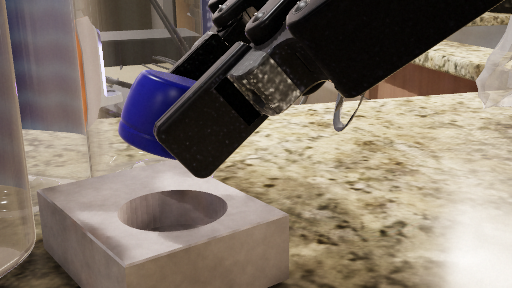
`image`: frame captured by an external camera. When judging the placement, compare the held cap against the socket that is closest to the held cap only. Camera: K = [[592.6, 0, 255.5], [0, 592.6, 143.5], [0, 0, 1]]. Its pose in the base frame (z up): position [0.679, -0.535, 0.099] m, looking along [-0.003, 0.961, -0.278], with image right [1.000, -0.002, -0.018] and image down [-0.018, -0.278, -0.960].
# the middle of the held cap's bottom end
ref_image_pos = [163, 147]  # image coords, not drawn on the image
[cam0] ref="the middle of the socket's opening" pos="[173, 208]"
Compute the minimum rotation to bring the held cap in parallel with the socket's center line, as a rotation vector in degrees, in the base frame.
[5, -18, 0]
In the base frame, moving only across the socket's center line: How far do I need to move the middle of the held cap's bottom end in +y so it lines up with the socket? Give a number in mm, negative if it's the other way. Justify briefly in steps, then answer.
Move right ≈ 1.7 mm, along [0.99, 0.16, 0.00]
Move away from the camera ≈ 0.7 mm, along [-0.16, 0.99, 0.00]
y: 1.7 × 0.16 + 0.7 × 0.99 = 1.0 mm
=> 1.0
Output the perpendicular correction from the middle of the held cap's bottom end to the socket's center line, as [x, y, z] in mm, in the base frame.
[1.6, 1.0, 0.0]
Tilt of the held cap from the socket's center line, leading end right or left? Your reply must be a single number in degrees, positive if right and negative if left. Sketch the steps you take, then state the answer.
Leading end at [163, 147]
20 mm back along its center line: [180, 87]
If it were straight, that would be at [159, 85]
The difference has a component of 20.1 px right
At about 3.21 px/mm, that's 20.1 / 3.21 = 6.3 mm
Its top leans asin(6.3 / 20) = 18° that way, so its leading end points left
=> -18
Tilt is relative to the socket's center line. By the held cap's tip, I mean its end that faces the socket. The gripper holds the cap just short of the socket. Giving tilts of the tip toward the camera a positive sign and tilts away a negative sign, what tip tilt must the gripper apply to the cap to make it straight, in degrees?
-3°
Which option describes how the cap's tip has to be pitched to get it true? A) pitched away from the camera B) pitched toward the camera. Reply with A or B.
A
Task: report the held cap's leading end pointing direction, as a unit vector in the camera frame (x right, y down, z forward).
[-0.28, 0.94, 0.18]
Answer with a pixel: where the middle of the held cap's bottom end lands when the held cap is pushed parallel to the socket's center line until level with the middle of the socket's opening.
[167, 210]
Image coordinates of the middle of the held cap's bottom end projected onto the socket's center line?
[169, 146]
